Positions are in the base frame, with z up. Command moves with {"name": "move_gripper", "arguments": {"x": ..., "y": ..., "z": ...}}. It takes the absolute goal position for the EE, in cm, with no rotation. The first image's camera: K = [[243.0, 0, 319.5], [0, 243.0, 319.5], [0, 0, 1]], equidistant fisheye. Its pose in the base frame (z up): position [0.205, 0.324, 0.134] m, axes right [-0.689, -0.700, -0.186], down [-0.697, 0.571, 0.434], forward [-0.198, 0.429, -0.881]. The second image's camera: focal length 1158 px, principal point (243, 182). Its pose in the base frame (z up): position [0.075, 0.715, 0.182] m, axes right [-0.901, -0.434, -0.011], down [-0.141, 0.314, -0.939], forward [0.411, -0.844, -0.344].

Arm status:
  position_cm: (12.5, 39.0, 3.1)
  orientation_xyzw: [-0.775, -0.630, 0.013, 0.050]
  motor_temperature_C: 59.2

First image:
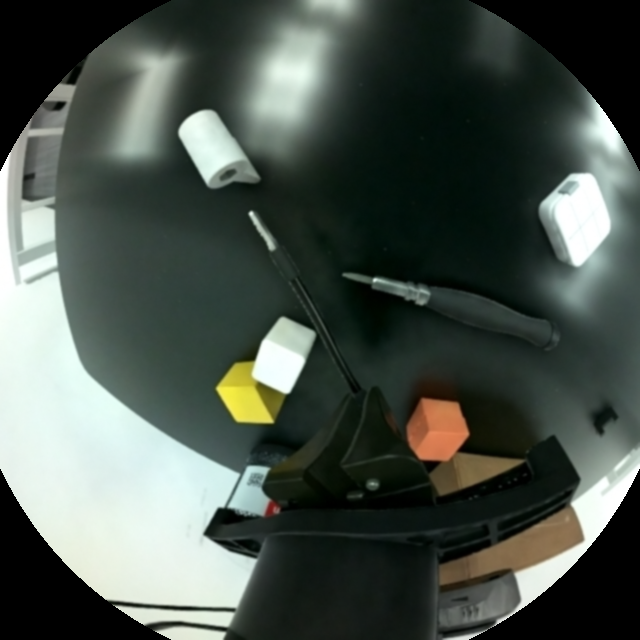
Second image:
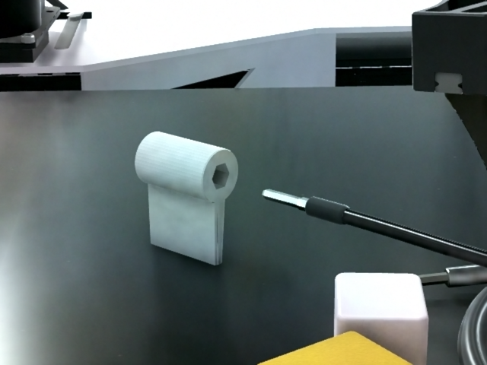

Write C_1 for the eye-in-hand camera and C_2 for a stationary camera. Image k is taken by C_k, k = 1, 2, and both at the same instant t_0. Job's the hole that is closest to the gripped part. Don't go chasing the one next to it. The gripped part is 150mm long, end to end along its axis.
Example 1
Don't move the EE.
{"name": "move_gripper", "arguments": {"x": 12.5, "y": 39.0, "z": 3.1}}
